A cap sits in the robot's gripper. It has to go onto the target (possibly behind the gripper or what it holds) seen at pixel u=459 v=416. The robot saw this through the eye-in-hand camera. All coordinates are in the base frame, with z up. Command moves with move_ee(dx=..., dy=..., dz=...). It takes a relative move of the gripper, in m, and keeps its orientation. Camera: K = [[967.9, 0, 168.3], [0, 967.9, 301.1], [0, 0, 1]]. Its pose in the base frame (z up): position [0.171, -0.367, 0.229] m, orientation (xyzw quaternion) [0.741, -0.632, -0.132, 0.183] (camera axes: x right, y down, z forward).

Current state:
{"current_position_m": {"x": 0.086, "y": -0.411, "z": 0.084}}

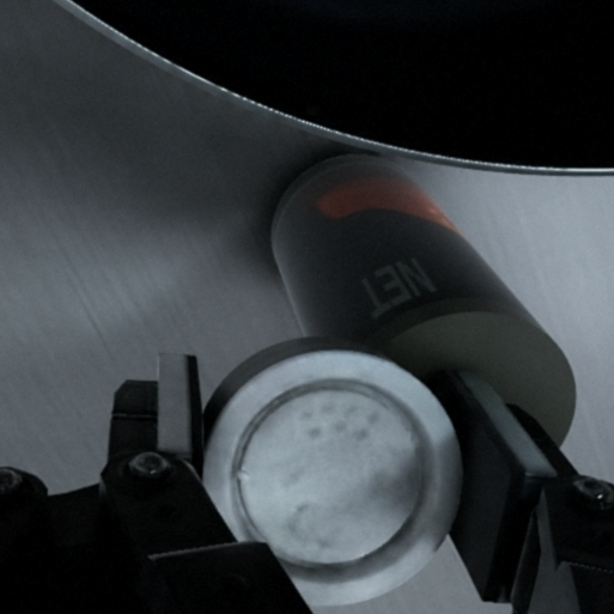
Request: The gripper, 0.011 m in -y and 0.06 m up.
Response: move_ee(dx=0.000, dy=-0.011, dz=0.060)
